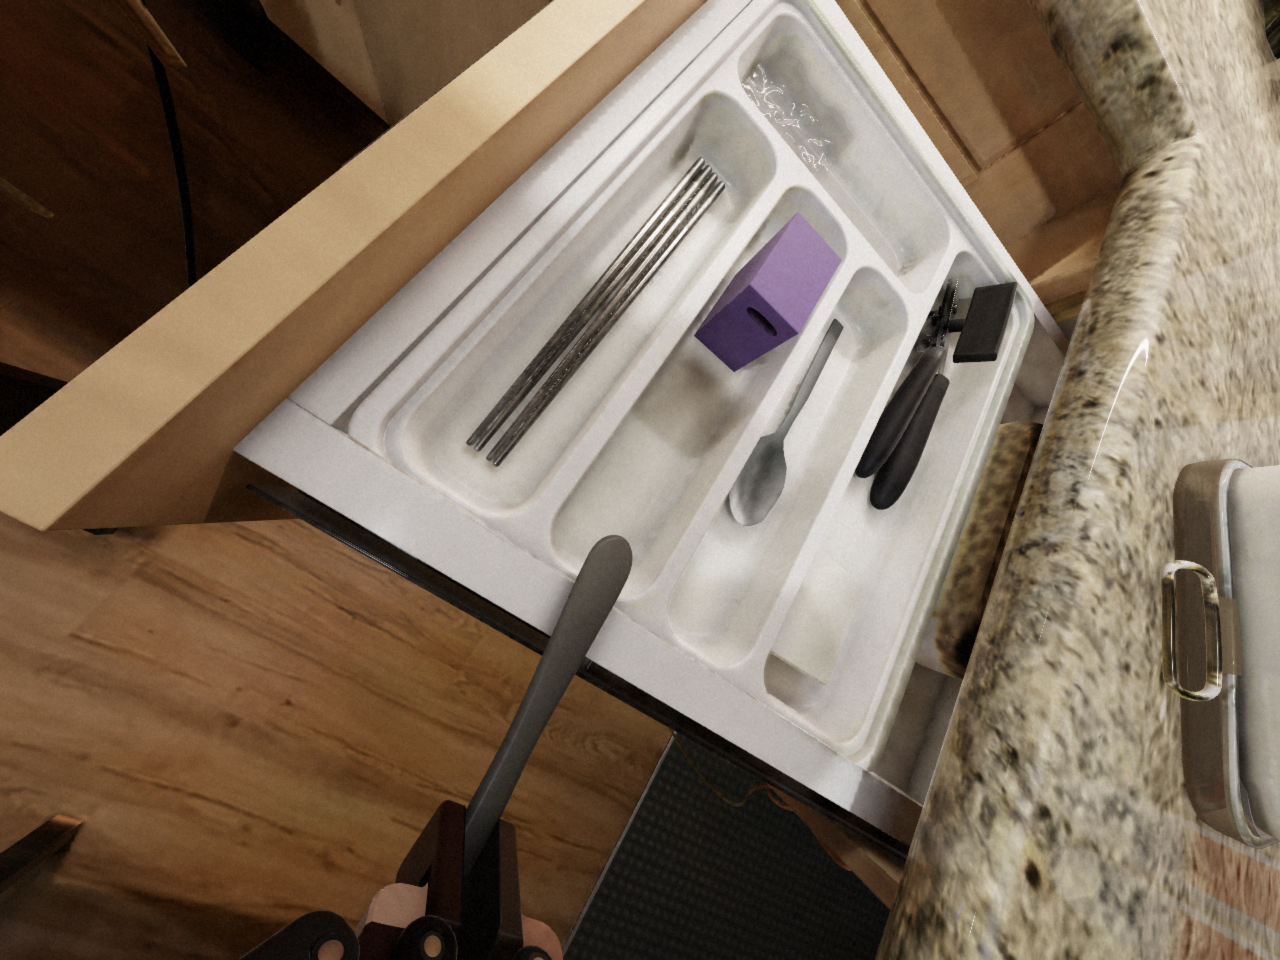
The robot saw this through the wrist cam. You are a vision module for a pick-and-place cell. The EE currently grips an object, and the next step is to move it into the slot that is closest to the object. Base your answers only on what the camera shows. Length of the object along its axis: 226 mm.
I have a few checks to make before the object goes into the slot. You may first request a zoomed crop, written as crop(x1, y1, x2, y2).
crop(370, 250, 990, 870)
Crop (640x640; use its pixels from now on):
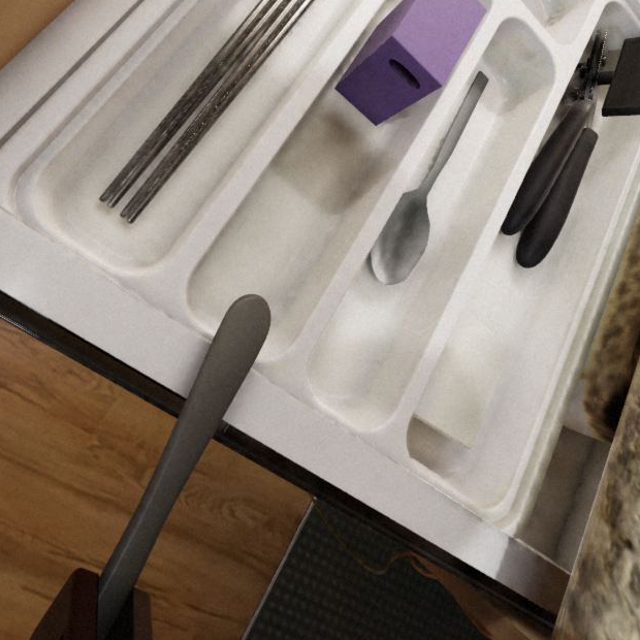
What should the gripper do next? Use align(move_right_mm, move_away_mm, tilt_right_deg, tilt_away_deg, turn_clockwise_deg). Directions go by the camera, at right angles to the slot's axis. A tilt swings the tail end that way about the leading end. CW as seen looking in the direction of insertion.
align(1.4, -3.9, -5, 12, 0)
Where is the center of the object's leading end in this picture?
(261, 296)
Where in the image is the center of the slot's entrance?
(404, 74)
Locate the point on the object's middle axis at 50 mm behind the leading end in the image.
(199, 415)
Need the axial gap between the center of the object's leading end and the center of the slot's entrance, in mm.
130.6 mm
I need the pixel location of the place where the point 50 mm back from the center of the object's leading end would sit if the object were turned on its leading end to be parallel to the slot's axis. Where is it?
(191, 407)
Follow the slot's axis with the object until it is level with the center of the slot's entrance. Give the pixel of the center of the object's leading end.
(399, 77)
